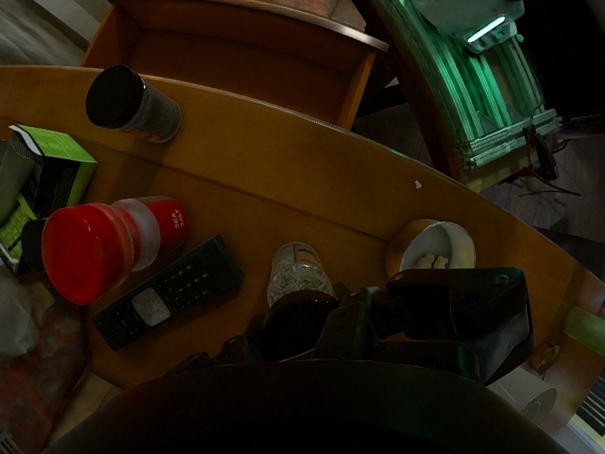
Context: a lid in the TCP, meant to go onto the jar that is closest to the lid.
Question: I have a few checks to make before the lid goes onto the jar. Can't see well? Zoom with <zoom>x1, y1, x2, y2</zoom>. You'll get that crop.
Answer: <zoom>220, 220, 380, 380</zoom>
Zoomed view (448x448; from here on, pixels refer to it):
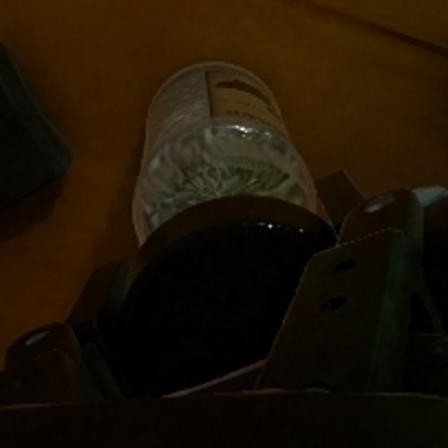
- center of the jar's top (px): (225, 214)
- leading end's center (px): (242, 301)
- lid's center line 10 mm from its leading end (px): (246, 328)
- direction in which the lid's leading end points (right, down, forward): [-0.05, -0.14, 0.99]
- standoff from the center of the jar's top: 38 mm
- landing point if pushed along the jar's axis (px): (230, 220)

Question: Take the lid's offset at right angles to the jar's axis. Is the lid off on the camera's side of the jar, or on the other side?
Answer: the other side

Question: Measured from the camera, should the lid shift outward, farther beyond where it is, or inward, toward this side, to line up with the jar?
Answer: Inward

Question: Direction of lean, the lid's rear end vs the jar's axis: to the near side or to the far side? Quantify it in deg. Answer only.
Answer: near side, 1°

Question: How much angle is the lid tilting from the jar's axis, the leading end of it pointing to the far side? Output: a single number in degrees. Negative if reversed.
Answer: +1
